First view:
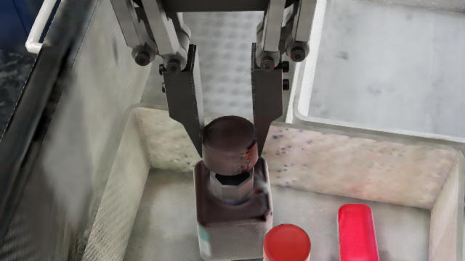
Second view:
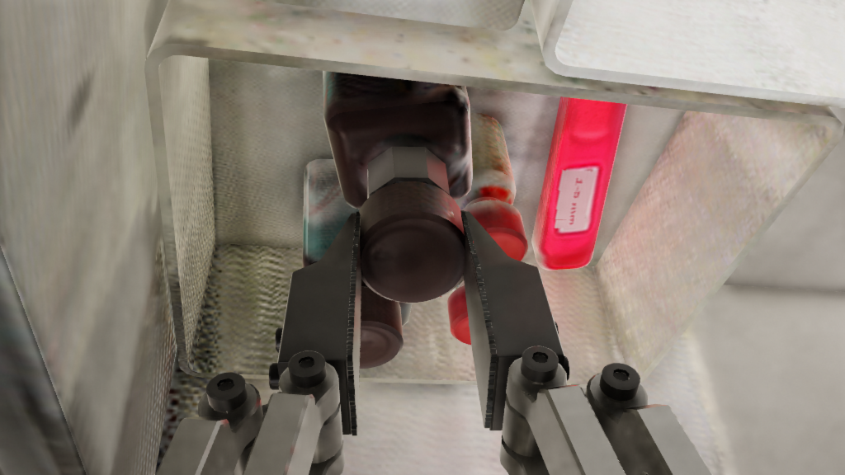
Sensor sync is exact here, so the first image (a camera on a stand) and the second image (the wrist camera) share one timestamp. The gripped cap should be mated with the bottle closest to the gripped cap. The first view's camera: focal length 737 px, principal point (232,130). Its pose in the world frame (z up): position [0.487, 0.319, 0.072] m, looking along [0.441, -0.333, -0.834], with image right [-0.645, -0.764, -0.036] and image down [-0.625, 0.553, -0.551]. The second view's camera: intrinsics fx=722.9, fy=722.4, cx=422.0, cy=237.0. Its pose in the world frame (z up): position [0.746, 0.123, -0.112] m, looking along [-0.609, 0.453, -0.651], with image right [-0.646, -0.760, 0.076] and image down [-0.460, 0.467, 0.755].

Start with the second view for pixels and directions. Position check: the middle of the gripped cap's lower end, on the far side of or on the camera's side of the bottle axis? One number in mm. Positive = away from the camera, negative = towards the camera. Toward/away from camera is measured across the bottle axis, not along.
-2

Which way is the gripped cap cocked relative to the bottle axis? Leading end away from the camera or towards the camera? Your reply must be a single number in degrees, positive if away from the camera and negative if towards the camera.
14

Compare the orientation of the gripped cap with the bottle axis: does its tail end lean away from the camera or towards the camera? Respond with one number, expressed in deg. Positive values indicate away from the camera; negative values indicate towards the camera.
-14

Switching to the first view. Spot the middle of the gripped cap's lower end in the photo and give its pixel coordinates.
(230,156)

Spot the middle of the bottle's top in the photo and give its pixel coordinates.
(231,169)

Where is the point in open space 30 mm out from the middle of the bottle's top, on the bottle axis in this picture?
(229,136)

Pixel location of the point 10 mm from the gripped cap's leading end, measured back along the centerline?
(229,141)

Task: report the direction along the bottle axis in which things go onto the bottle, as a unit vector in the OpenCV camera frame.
[0.04, 0.55, 0.83]

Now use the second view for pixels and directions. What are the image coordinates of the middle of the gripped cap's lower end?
(409,226)

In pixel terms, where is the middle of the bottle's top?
(408,206)

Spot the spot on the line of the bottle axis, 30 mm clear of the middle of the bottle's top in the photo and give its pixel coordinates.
(416,298)

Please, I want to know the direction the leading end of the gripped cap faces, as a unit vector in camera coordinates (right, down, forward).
[-0.06, -0.58, 0.81]

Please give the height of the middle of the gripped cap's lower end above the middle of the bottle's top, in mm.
9

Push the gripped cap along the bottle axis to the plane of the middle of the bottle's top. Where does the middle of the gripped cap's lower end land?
(407,200)

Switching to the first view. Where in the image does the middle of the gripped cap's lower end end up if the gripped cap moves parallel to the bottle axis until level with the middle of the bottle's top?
(231,165)

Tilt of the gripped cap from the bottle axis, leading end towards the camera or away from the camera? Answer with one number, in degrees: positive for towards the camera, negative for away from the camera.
14
